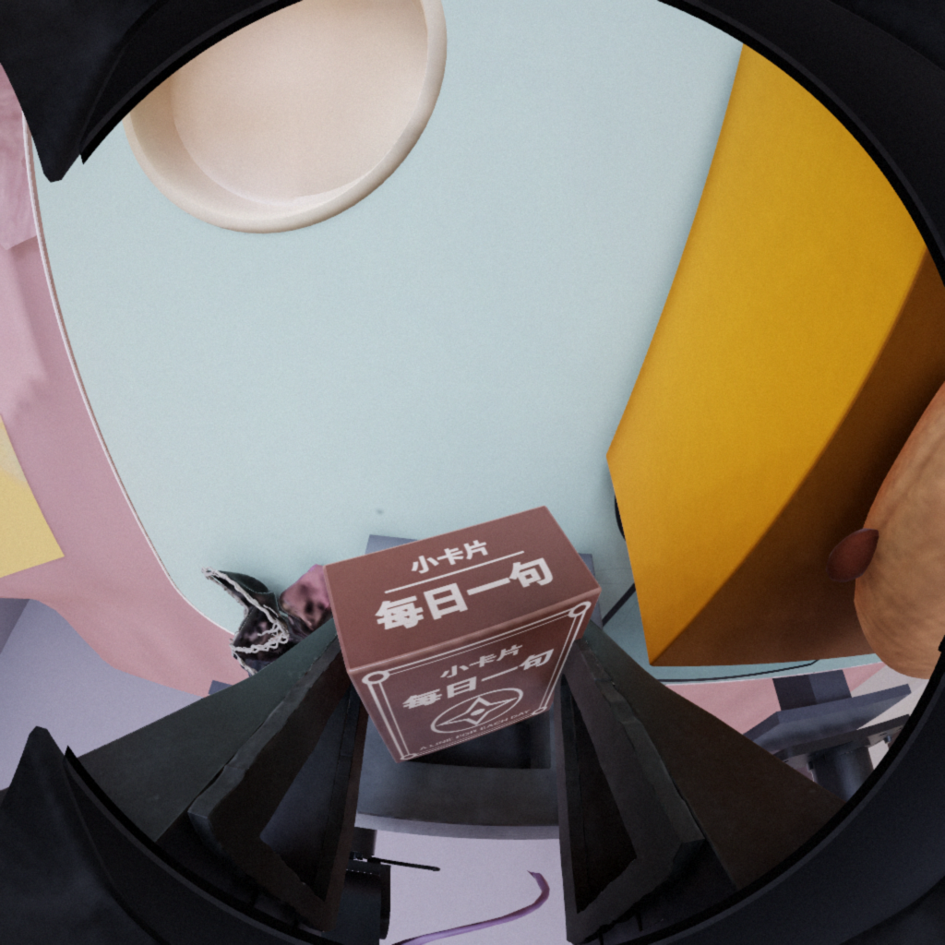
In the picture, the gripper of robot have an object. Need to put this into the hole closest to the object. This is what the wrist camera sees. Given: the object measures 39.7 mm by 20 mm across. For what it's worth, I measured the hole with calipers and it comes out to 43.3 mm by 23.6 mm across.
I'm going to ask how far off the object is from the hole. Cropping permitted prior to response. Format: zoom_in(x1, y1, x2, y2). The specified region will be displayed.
zoom_in(300, 490, 650, 840)
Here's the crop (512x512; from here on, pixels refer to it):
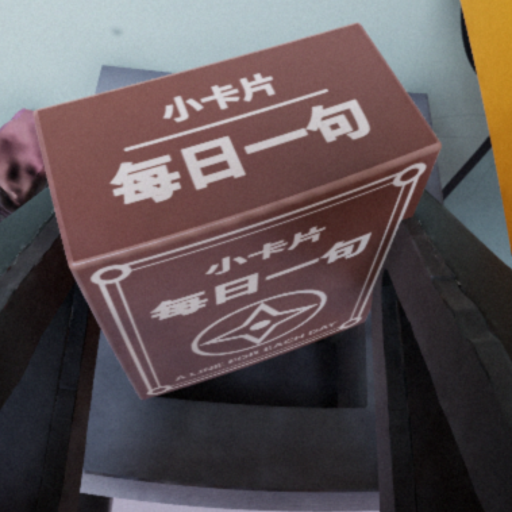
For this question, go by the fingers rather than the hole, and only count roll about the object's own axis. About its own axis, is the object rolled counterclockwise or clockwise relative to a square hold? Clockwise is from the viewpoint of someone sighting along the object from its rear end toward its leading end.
counterclockwise
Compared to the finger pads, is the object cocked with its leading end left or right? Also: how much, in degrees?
0 deg
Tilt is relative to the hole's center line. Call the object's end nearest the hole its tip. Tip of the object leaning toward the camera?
No
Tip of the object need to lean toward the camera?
Yes
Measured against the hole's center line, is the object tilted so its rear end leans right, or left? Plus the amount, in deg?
left, 4 deg
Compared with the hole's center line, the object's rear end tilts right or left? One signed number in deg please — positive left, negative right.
4
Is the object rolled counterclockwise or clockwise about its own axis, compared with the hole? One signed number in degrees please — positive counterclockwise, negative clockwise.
24
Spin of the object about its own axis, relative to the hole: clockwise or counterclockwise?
counterclockwise
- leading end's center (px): (235, 312)
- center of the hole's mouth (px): (255, 348)
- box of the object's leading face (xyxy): [106, 228, 366, 401]
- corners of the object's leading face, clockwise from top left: (106, 296), (318, 228), (366, 322), (140, 401)
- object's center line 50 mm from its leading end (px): (233, 156)
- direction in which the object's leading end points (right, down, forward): [-0.02, 0.74, 0.67]
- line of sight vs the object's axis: 20 deg
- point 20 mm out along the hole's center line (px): (266, 313)
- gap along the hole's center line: 19.3 mm
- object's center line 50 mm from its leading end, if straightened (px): (266, 152)
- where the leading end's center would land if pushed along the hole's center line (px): (228, 346)
